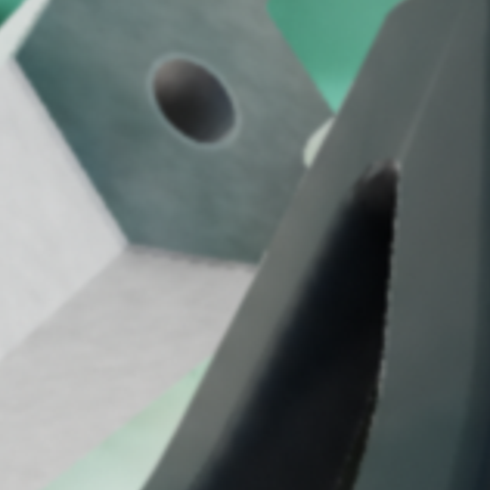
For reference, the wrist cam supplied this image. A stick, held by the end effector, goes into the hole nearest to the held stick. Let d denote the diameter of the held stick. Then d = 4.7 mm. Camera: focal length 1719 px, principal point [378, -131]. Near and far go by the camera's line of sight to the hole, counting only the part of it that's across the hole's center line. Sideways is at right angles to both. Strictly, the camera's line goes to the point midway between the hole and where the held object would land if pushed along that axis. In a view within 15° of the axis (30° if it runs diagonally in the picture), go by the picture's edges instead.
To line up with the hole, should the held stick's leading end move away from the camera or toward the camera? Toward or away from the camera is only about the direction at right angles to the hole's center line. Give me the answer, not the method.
away
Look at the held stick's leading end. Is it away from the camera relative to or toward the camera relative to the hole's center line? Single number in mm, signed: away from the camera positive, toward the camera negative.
-4.9
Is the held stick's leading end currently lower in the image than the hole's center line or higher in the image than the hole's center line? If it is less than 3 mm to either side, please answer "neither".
lower
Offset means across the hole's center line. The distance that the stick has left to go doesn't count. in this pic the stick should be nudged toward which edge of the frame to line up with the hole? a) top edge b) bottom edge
a
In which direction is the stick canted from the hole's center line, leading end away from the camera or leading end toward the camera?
away
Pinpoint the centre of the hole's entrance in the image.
[194, 100]
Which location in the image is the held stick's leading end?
[330, 164]
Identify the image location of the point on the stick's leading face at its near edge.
[312, 181]
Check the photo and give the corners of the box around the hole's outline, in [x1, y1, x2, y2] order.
[153, 59, 234, 143]
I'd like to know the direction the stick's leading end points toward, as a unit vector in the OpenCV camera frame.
[-0.53, 0.55, 0.64]
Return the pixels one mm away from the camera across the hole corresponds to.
8.5
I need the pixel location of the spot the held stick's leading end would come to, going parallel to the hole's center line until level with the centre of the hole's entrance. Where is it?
[250, 231]
